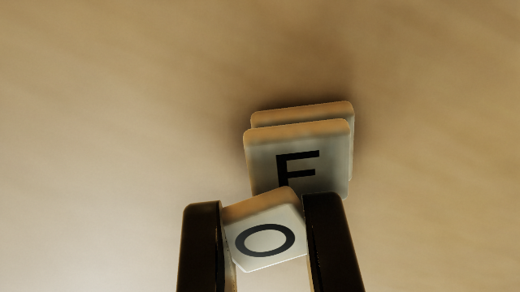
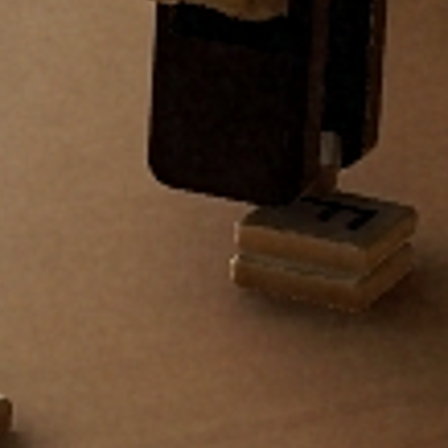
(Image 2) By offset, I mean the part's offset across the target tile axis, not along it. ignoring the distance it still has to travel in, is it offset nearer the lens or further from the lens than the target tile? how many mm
further from the lens, 11.7 mm

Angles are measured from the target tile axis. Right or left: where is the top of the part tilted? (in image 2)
left

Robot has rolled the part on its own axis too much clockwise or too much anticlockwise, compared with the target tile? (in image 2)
anticlockwise

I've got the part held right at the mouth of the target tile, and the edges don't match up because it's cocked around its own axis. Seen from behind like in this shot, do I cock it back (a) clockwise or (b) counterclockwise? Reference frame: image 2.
a

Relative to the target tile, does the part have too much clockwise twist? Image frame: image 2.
No.

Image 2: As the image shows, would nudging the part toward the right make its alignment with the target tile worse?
No

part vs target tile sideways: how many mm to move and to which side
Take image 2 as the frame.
8.0 mm, right

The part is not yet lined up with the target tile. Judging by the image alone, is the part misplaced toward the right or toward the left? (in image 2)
Toward the left
